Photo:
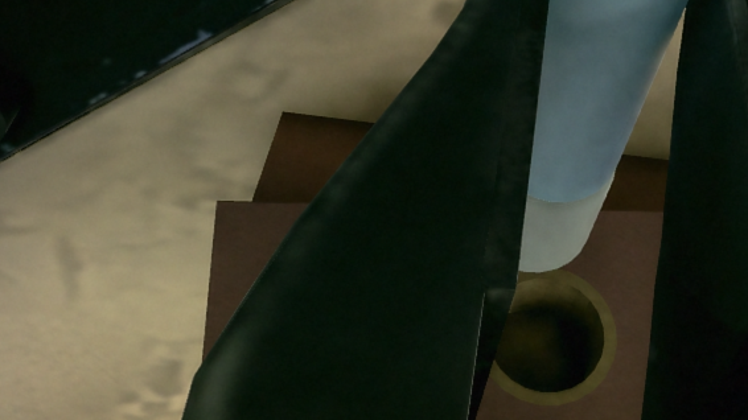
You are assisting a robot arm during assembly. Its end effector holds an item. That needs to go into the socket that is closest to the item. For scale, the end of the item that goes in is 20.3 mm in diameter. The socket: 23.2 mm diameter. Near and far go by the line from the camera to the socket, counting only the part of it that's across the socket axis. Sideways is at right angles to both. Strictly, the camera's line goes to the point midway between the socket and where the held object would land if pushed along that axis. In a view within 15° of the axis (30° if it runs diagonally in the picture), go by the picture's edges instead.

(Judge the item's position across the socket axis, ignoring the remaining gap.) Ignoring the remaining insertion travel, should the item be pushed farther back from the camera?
No.
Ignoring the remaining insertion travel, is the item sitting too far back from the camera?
Yes.
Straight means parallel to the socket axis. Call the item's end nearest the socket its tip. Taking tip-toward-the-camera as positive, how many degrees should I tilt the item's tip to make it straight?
-4 degrees
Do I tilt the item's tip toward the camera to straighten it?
No.
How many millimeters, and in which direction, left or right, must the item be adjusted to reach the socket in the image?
11 mm, right
